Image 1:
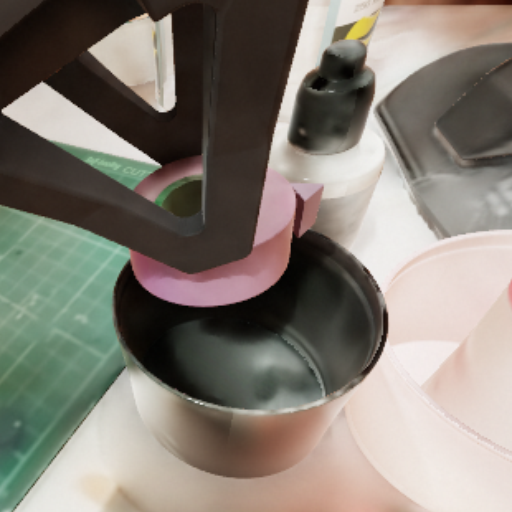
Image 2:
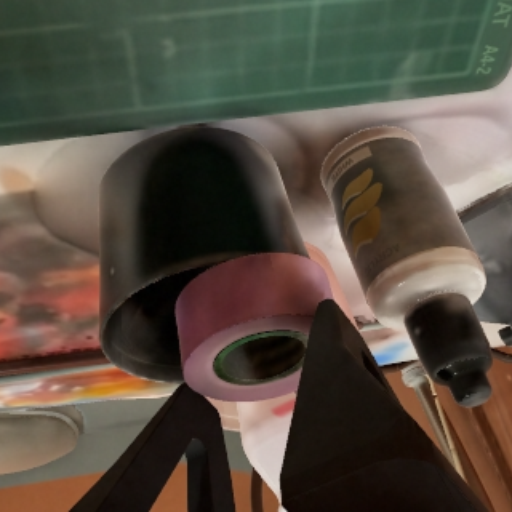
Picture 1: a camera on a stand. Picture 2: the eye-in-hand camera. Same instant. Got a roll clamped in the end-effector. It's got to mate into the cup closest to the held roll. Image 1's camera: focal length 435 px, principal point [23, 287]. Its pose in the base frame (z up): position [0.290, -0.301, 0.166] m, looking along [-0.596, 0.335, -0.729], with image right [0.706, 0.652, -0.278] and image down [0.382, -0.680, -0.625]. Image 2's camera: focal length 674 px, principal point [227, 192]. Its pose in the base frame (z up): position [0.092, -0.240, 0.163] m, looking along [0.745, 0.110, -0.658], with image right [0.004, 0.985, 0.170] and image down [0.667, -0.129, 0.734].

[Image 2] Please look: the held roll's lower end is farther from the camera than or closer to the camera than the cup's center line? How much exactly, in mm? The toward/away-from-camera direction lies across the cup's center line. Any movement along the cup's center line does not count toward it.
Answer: 13.0 mm closer

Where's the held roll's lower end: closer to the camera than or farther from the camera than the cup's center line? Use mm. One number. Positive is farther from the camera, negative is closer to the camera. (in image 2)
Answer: -13.0

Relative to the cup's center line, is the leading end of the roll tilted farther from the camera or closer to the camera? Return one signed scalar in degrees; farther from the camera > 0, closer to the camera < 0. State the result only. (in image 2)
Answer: 2

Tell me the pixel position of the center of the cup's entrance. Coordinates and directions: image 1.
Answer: [235, 297]

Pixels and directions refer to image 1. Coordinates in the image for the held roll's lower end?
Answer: [204, 250]

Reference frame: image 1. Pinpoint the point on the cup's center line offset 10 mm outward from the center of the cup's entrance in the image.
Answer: [238, 273]

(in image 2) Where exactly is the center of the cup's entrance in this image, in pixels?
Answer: [215, 329]

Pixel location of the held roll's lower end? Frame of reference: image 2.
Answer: [253, 300]

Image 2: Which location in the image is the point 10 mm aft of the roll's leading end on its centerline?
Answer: [260, 332]

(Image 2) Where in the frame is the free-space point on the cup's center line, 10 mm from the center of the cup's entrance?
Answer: [220, 360]

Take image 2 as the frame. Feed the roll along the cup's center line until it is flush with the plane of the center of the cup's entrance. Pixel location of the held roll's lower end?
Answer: [252, 296]

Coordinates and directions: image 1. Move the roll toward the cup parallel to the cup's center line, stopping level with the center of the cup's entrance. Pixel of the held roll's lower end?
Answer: [204, 254]

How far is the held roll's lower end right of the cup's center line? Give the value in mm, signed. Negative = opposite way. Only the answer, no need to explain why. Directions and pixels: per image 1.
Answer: -8.7

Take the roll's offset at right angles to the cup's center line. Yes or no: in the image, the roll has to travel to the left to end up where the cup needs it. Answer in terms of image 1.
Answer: No
